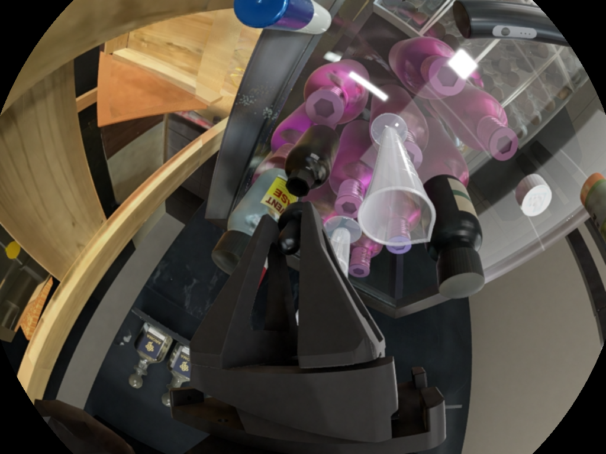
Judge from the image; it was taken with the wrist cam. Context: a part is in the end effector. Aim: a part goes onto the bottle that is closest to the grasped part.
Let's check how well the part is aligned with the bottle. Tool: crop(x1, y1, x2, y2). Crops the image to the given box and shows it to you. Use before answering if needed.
crop(220, 130, 380, 290)
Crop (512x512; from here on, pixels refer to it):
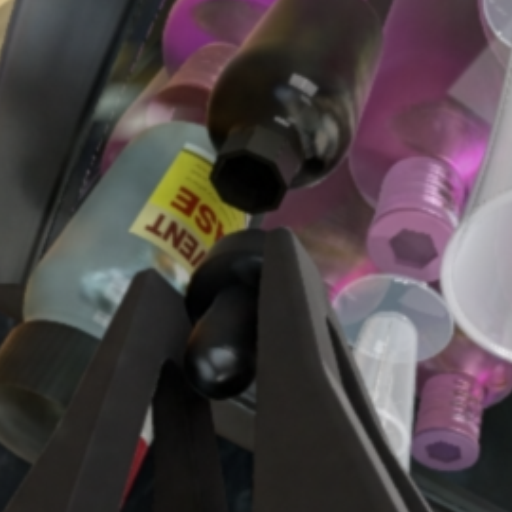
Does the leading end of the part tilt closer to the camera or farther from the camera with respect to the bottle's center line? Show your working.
If it were straight, the part would be seen about 47° from end-on
It's seen about 26° from end-on
Its tail end leans 47 - 26 = 21° closer to the camera, so its leading end points farther from the camera
Answer: farther
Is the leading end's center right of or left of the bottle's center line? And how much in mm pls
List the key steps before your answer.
Leading end at (257, 281), bottle at (247, 183)
Gap along the axis ≈ 22.4 mm
Pushed straight on, it lands at (288, 209)
Its miss has a component of 47.9 px right
Scale that way ≈ 4.83 px/mm
Offset = 47.9 / 4.83 = 9.9 mm
Answer: right, 9.9 mm
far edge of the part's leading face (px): (234, 327)
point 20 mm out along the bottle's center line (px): (215, 245)
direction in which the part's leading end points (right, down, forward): [0.17, -0.44, 0.88]
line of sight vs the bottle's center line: 41°
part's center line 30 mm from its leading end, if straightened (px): (203, 408)
